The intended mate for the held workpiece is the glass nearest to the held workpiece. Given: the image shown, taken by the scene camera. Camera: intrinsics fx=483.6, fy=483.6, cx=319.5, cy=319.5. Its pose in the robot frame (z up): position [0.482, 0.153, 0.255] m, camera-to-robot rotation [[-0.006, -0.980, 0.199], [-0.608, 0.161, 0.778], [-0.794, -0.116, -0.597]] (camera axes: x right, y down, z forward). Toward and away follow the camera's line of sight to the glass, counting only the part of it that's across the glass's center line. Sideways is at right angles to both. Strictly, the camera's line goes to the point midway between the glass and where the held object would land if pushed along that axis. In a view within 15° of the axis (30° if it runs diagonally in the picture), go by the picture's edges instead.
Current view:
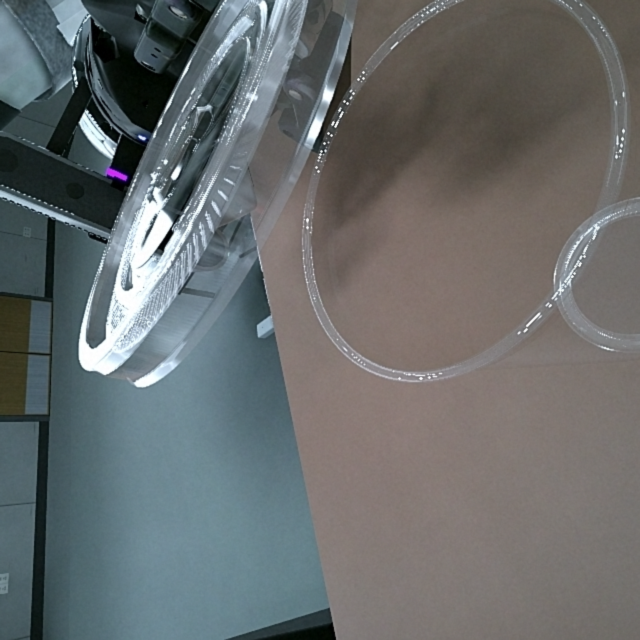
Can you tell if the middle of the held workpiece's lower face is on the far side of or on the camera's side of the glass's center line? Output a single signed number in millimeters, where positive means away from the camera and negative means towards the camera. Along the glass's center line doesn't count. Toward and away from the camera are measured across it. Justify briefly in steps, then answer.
Leading end at (215, 174), glass at (411, 186)
Gap along the axis ≈ 44.3 mm
Pushed straight on, it lands at (358, 220)
Its miss has a component of 37.2 px away from the camera
Scale that way ≈ 2.41 px/mm
Offset = 37.2 / 2.41 = 15.4 mm
So: 15.4

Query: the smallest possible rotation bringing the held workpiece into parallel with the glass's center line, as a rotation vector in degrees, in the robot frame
[2, -14, 0]

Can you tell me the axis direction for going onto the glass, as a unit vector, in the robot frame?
[0.00, 0.00, -1.00]

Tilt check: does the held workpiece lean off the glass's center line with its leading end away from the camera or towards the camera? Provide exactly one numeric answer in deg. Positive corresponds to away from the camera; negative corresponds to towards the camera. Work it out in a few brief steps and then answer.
If it were straight, the held workpiece would be seen about 69° from end-on
It's seen about 78° from end-on
Its rear end leans 78 - 69 = 9° away from the camera, so its leading end points towards the camera
So: -9

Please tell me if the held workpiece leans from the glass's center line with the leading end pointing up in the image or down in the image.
down

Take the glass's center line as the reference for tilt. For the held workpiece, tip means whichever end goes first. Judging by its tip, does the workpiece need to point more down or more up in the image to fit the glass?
up

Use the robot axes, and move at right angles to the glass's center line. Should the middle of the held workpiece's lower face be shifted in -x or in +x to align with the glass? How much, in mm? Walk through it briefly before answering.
Move down in the image ≈ -12.9 mm, along [-0.84, 0.55, 0.00]
Move away from the camera ≈ -15.4 mm, along [0.55, 0.84, 0.00]
x: -12.9 × -0.84 + -15.4 × 0.55 = 2.4 mm
So: 2.4 mm +x
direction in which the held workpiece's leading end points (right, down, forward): [0.79, 0.35, 0.50]
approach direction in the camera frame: [0.79, 0.12, 0.60]
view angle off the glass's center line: 47°
